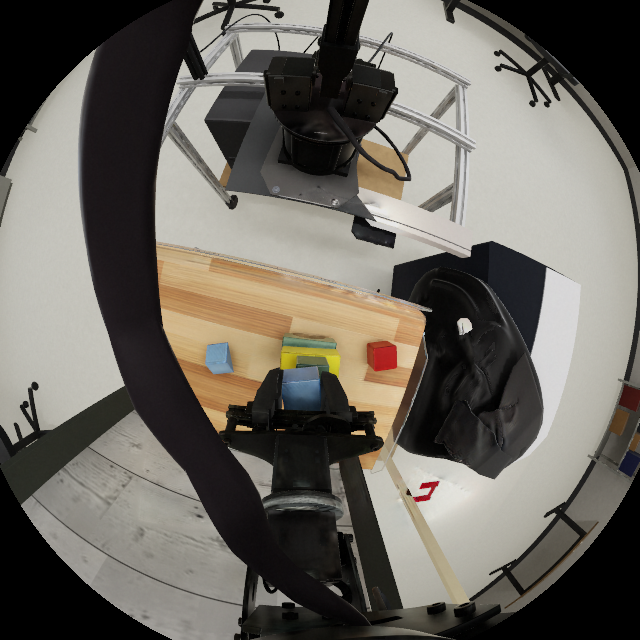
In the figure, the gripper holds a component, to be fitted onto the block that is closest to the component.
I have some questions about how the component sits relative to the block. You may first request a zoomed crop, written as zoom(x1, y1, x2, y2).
zoom(250, 320, 350, 420)
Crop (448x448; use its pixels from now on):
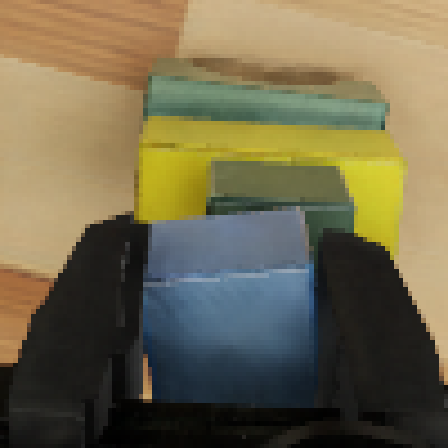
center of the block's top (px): (277, 271)
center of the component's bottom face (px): (232, 282)
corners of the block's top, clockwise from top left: (206, 195), (358, 204), (345, 341), (199, 335)
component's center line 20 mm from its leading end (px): (232, 325)
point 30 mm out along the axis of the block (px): (286, 332)
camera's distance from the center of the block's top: 21.6 cm
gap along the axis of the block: 0.6 cm
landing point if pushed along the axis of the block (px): (231, 272)
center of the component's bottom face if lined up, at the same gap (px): (279, 281)
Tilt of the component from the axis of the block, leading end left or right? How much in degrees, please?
0°
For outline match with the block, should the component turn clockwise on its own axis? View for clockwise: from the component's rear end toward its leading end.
yes
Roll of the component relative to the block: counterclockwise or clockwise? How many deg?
9° counterclockwise
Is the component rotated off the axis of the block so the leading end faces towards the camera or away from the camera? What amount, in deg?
1° towards
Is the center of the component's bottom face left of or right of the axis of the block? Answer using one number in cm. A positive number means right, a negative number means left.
-0.9
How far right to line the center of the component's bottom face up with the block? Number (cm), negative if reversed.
0.9
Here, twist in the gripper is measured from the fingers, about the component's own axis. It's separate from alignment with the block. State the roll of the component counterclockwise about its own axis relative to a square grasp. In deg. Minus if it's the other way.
9
